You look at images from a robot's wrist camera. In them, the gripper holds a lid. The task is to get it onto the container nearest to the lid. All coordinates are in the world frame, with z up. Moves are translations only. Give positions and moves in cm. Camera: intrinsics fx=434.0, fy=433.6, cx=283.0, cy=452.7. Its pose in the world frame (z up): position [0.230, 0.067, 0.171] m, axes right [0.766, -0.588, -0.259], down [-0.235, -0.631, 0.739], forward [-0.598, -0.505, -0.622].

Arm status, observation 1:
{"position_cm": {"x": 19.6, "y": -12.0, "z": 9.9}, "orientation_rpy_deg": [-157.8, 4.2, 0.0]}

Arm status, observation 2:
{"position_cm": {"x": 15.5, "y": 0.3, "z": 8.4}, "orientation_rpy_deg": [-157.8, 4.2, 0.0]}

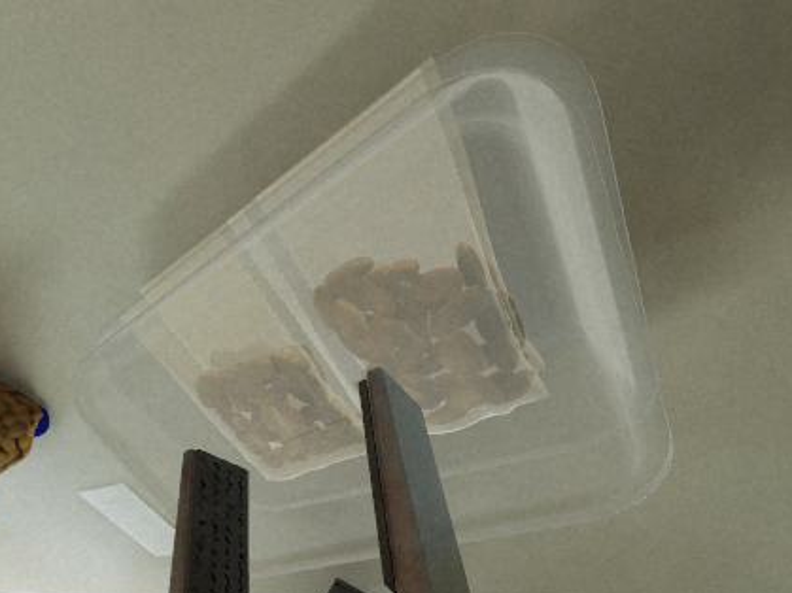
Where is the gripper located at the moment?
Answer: {"x": 15.5, "y": 0.3, "z": 8.4}
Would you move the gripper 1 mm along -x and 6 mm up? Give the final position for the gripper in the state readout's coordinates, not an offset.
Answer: {"x": 15.4, "y": 0.3, "z": 9.0}
